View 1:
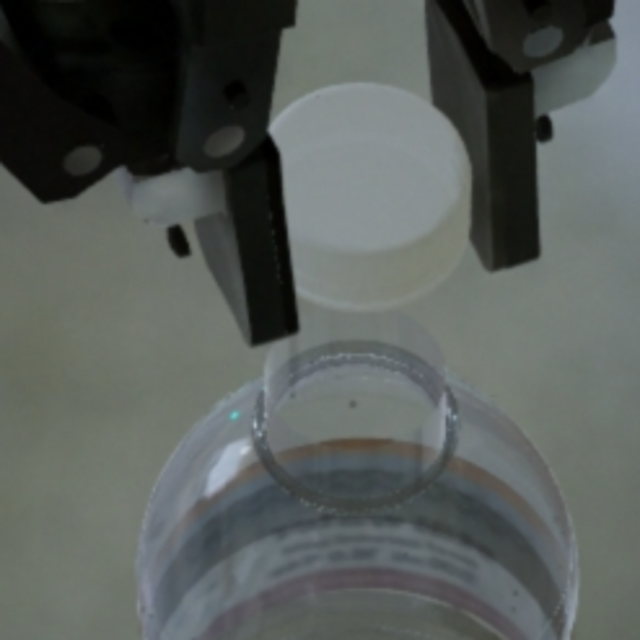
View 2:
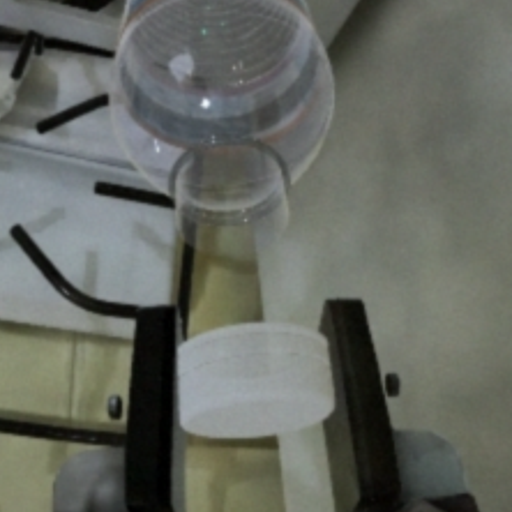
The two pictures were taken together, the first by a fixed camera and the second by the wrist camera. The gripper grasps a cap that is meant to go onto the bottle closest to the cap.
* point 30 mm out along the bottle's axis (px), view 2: (240, 295)
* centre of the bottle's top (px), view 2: (230, 187)
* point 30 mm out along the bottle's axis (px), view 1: (354, 285)
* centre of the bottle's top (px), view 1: (355, 418)
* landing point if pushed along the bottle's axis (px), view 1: (361, 417)
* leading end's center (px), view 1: (359, 220)
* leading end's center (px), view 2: (250, 355)
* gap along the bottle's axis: 43 mm
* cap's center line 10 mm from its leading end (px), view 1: (362, 177)
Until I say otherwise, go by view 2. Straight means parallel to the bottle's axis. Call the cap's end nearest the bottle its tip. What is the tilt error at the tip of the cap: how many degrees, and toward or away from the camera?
5.1° toward the camera
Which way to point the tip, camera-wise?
Away from the camera.
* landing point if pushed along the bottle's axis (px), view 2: (233, 186)
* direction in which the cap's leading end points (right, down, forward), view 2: [-0.10, -0.89, 0.45]
